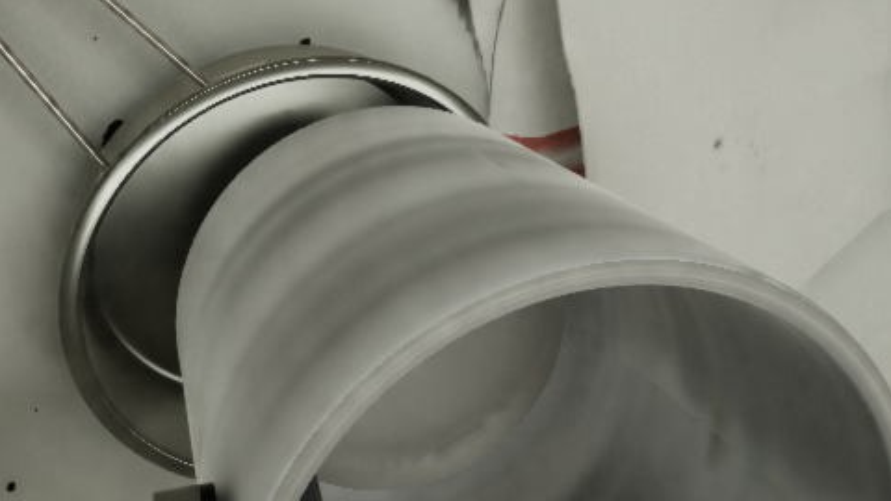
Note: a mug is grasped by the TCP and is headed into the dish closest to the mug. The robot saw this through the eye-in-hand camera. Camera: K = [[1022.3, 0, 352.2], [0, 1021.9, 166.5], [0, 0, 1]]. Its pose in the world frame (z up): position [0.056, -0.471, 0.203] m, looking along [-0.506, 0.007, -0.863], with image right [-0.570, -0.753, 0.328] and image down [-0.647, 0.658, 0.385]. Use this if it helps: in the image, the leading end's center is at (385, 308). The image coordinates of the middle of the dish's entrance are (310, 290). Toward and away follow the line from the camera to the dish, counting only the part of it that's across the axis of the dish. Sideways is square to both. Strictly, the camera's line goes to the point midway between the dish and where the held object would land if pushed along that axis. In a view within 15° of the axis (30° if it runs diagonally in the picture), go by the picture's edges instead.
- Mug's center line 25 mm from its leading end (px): (421, 359)
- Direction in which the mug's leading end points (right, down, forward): [-0.22, -0.22, 0.95]
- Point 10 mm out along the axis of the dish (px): (325, 315)
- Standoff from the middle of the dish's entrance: 10.8 mm
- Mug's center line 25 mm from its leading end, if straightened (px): (436, 380)
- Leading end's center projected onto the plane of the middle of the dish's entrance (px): (366, 282)

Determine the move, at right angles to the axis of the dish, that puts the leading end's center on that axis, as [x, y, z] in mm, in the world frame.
[7.7, 9.4, 0.0]

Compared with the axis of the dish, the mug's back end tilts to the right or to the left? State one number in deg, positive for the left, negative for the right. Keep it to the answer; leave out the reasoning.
0

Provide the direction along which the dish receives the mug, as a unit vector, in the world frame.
[0.00, 0.00, -1.00]

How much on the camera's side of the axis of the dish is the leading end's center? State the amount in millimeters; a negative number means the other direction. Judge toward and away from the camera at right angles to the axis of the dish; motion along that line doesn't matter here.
-6.0

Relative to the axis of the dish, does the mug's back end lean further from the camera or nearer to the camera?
Nearer

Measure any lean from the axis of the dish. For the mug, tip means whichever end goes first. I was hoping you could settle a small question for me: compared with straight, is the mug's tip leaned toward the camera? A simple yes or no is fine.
No

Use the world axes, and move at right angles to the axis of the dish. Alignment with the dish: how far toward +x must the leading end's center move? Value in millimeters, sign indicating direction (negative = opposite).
7.7

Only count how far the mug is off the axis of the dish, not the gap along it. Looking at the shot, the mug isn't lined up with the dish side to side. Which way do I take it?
Left
